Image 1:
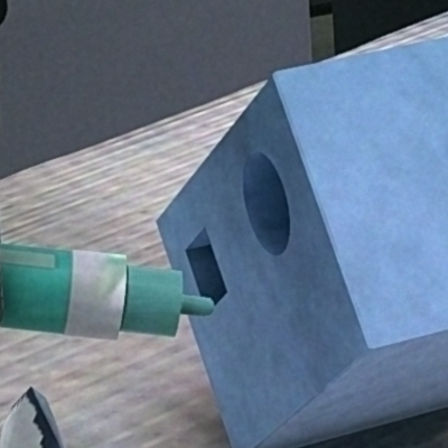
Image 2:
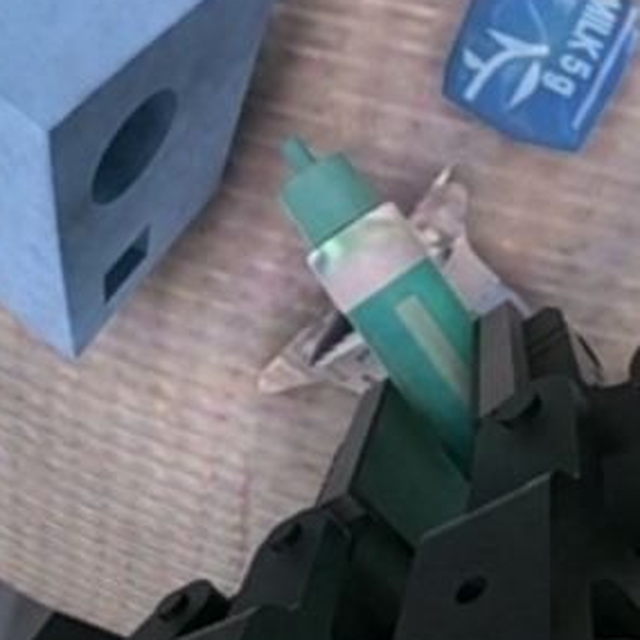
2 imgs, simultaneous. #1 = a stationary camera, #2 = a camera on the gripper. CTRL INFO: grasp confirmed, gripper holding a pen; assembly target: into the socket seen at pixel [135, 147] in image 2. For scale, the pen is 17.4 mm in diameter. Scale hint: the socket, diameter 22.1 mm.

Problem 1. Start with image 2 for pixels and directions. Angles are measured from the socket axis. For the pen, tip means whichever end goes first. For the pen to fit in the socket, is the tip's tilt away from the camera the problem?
Yes

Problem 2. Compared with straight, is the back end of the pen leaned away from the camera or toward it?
Toward the camera

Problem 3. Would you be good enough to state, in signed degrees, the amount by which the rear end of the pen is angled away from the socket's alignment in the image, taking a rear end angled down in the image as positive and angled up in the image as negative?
+22.7°

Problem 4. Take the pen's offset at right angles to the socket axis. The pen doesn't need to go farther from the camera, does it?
No, it doesn't.

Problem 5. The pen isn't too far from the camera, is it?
Yes, it is.
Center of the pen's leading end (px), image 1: (214, 308)
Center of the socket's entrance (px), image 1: (266, 203)
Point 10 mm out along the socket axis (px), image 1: (222, 213)
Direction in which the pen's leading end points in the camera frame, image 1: [0.98, 0.11, 0.19]
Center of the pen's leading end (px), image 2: (287, 139)
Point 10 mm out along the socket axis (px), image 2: (185, 182)
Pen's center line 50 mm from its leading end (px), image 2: (457, 383)
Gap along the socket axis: 18.0 mm
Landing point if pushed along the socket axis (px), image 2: (203, 83)
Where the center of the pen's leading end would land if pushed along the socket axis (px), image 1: (294, 288)
